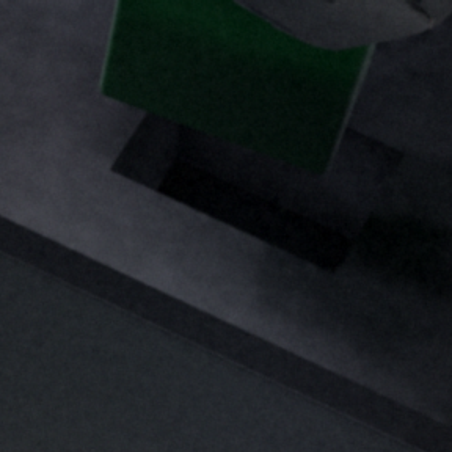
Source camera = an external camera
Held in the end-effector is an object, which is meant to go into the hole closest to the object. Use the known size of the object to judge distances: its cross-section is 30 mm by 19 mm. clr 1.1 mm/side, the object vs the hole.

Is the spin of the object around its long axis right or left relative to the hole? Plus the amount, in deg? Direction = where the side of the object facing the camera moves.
right, 9 deg
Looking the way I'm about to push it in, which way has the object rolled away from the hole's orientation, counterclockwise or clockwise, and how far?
Counterclockwise, 9°.
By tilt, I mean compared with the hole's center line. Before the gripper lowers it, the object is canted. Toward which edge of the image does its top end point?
Right
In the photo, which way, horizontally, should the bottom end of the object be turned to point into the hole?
Right
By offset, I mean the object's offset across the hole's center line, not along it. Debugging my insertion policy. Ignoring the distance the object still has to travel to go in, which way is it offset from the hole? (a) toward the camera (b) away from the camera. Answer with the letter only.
b
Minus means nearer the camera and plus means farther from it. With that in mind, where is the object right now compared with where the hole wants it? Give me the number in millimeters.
+1.4 mm
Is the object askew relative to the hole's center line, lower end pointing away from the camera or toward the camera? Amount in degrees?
away, 1 deg
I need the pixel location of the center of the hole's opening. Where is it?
(258, 161)
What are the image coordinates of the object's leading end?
(233, 80)
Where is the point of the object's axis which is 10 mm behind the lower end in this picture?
(246, 35)
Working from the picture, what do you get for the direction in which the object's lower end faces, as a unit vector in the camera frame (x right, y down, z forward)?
[-0.13, 0.50, 0.86]
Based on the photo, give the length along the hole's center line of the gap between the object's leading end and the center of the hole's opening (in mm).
14.9 mm
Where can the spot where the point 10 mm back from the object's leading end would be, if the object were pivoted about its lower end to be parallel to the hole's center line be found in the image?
(238, 32)
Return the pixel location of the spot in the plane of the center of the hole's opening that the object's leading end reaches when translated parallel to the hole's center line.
(226, 149)
